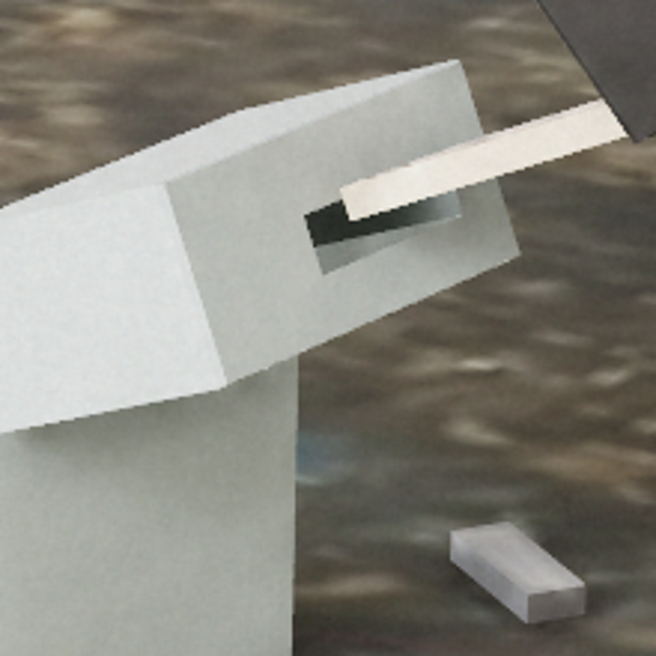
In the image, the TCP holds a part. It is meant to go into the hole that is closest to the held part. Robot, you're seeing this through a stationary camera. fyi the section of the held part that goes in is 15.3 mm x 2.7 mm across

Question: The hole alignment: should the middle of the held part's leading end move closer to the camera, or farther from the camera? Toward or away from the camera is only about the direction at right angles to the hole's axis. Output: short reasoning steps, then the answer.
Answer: Leading end at [406, 181], hole at [384, 215]
Gap along the axis ≈ 1.7 mm
Pushed straight in, it lands at [391, 185]
Its miss has a component of 13.2 px farther from the camera
Scale that way ≈ 8.64 px/mm
Offset = 13.2 / 8.64 = 1.5 mm
Answer: Closer

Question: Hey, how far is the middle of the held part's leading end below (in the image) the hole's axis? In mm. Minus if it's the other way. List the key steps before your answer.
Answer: Leading end at [406, 181], hole at [384, 215]
Gap along the axis ≈ 1.7 mm
Pushed straight in, it lands at [391, 185]
Its miss has a component of 27.5 px up in the image
Scale that way ≈ 12.72 px/mm
Offset = 27.5 / 12.72 = 2.2 mm
Answer: -2.2

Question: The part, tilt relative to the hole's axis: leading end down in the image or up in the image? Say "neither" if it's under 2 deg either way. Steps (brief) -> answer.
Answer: Leading end at [406, 181]
20 mm back along its center line: [592, 124]
If it were straight, that would be at [595, 139]
The difference has a component of 16.0 px up in the image
At about 13.02 px/mm, that's 16.0 / 13.02 = 1.2 mm
Its rear end leans asin(1.2 / 20) = 3° that way, so its leading end points down in the image
Answer: Down

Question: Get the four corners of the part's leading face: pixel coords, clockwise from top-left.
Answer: [339, 188], [461, 143], [472, 175], [350, 221]

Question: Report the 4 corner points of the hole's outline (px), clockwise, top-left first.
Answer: [303, 215], [444, 155], [463, 214], [322, 275]

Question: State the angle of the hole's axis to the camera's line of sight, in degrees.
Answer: 47 deg

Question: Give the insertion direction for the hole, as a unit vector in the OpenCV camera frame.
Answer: [-0.65, 0.13, 0.75]
